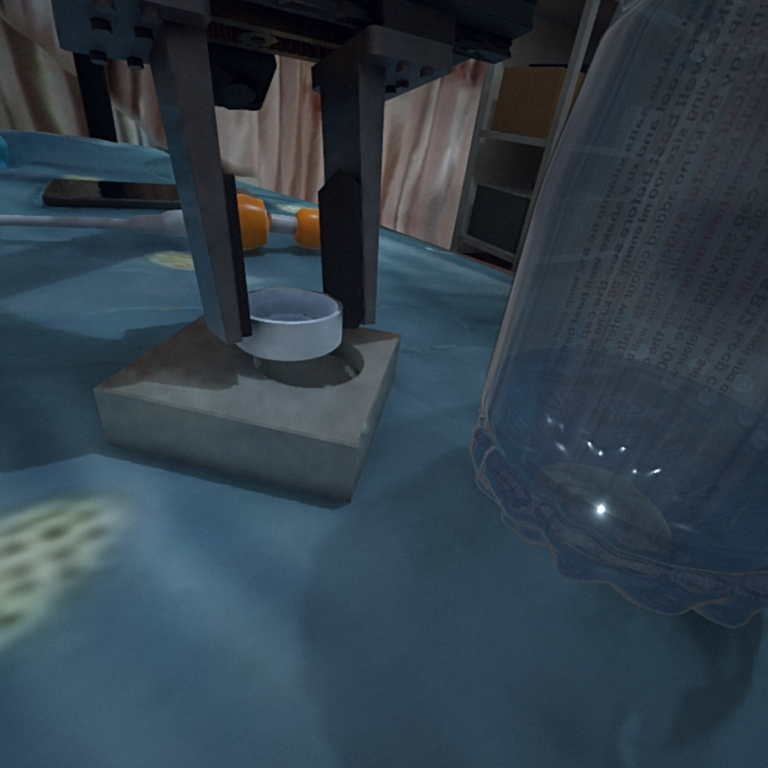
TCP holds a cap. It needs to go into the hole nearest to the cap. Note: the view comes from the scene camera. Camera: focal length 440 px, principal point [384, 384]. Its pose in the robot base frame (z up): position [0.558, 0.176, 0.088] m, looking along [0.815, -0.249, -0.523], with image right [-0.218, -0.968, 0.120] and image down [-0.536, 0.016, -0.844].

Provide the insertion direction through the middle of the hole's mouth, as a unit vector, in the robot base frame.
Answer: [0.00, 0.00, -1.00]
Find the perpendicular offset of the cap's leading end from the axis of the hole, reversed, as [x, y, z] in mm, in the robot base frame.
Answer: [-4.6, -6.7, 0.0]
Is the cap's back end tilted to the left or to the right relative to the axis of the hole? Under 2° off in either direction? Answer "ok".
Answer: ok
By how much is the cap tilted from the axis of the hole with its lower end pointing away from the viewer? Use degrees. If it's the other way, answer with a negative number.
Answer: -3
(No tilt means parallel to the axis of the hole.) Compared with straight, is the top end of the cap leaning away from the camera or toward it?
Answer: Away
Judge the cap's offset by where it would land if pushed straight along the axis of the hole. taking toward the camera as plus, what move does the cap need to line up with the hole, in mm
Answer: +4 mm
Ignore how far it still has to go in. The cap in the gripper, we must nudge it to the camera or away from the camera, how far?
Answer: To the camera, 4 mm.
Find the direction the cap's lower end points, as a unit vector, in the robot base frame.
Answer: [-0.06, -0.01, -1.00]
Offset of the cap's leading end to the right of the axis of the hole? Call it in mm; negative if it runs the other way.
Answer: -7
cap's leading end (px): [288, 339]
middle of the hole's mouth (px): [310, 358]
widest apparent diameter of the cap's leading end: 107 px
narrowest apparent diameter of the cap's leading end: 42 px
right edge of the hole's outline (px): [364, 360]
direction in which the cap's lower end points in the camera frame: [-0.09, 0.88, 0.47]
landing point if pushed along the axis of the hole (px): [288, 351]
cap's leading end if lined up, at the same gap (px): [310, 345]
